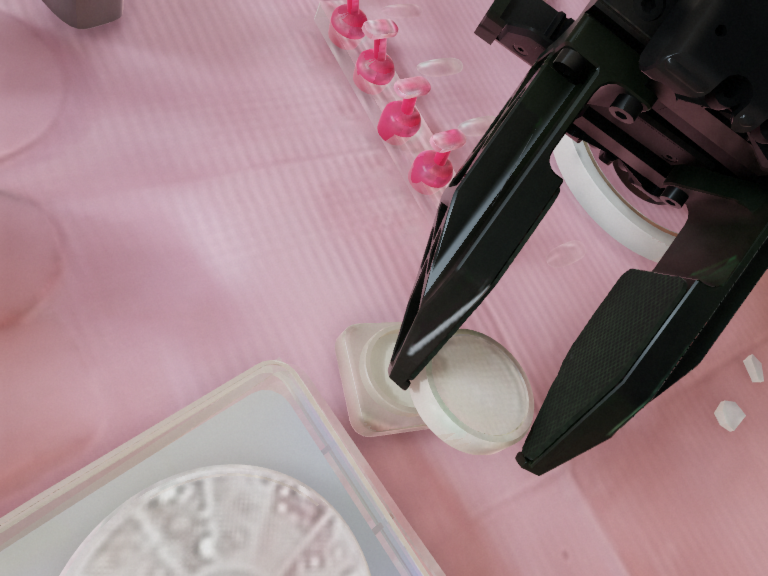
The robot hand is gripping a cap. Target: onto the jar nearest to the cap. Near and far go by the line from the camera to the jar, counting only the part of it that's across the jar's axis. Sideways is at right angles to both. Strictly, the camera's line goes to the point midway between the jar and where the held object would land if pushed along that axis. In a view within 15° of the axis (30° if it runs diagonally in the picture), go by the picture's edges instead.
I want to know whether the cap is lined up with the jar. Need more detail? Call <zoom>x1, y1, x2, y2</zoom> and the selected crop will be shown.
<zoom>290, 226, 640, 576</zoom>
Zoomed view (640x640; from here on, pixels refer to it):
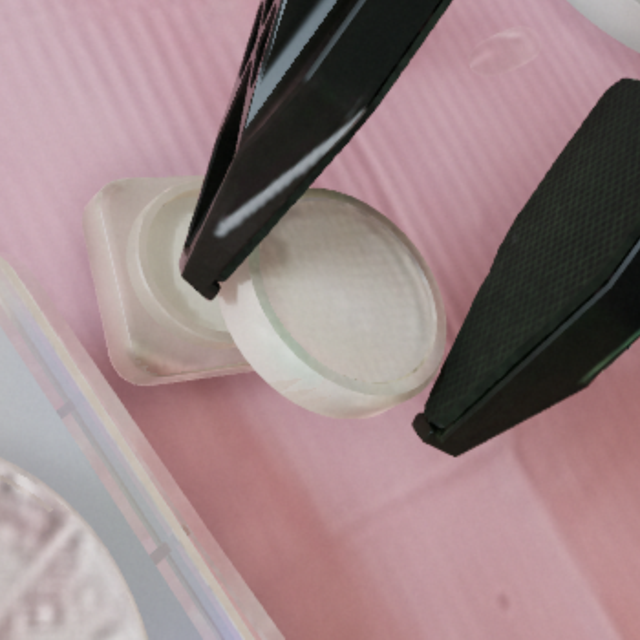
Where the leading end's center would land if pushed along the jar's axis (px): (259, 341)
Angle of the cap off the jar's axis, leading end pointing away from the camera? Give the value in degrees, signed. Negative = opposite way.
-9
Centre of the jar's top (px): (219, 258)
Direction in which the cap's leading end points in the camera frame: [-0.45, 0.54, 0.71]
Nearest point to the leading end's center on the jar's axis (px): (275, 216)
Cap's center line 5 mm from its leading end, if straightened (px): (340, 296)
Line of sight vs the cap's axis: 44°
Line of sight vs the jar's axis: 31°
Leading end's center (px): (320, 307)
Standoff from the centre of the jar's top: 17.9 mm
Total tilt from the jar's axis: 10°
